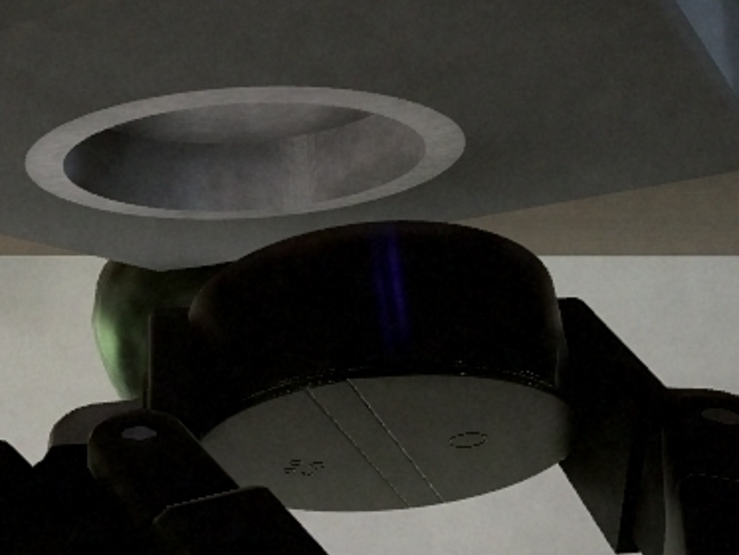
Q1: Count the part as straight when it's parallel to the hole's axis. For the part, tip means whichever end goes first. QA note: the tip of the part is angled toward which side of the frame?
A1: Left

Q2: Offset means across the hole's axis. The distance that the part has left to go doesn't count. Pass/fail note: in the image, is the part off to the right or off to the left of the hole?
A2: Off to the right

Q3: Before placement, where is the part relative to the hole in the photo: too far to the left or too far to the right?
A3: It's too far to the right.

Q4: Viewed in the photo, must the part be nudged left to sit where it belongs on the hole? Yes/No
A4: Yes

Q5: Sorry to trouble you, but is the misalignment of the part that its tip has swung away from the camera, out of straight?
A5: Yes

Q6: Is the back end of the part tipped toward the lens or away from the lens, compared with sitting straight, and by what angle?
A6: Toward the lens, 18.7°

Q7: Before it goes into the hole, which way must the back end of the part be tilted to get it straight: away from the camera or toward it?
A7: The back end must be tilted 18.7° away from the camera.
